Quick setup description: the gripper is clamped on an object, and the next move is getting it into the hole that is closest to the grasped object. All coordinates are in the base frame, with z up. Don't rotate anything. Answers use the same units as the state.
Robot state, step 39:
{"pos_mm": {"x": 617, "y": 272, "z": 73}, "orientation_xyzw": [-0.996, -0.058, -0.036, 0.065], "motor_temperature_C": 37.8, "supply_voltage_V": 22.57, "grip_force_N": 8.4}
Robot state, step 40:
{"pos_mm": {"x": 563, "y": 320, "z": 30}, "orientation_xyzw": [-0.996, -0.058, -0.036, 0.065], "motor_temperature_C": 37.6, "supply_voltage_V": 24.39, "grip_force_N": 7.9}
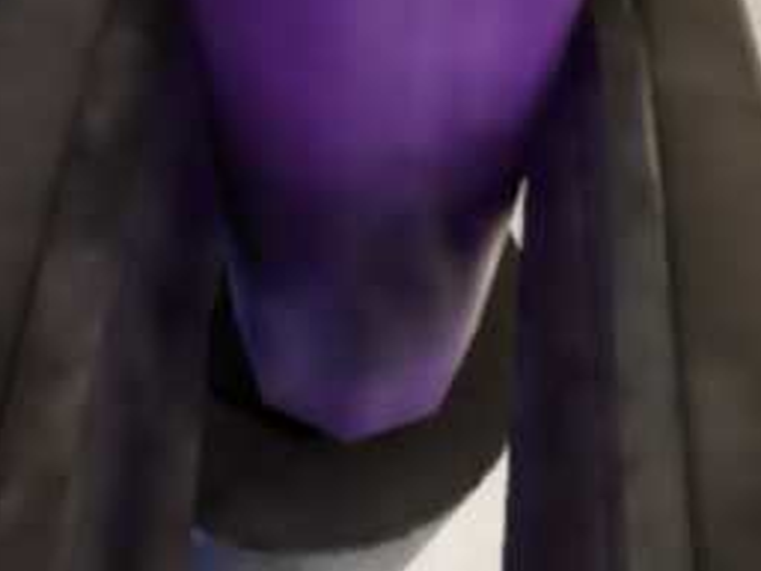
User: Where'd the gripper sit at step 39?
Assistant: {"x": 617, "y": 272, "z": 73}
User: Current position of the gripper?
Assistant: {"x": 563, "y": 320, "z": 30}
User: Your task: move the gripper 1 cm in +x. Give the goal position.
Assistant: {"x": 573, "y": 320, "z": 30}
